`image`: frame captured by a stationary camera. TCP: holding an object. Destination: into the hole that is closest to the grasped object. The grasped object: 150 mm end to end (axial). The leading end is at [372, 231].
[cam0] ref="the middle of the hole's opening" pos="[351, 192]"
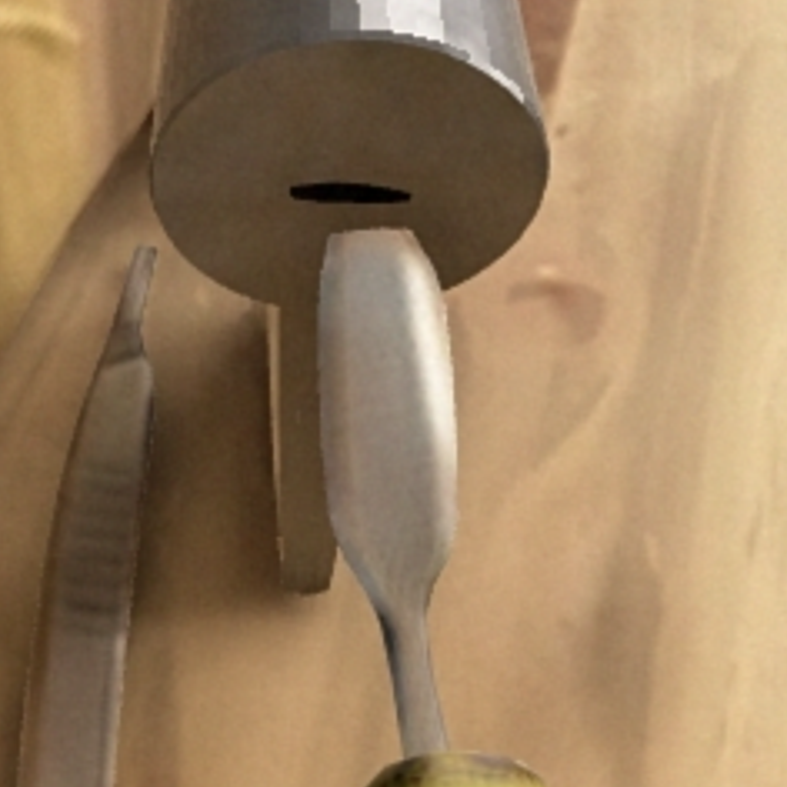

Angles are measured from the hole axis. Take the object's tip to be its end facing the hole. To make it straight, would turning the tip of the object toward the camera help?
Yes

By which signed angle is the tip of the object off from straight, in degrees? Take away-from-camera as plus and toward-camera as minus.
+3°

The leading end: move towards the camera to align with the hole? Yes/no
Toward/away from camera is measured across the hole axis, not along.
no

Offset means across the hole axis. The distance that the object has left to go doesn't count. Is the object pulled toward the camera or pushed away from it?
pulled

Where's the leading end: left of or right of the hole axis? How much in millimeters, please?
1 mm right

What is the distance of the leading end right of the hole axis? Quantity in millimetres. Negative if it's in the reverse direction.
+1
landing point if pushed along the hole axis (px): [365, 143]
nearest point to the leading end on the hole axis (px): [357, 279]
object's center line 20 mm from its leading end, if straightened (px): [402, 507]
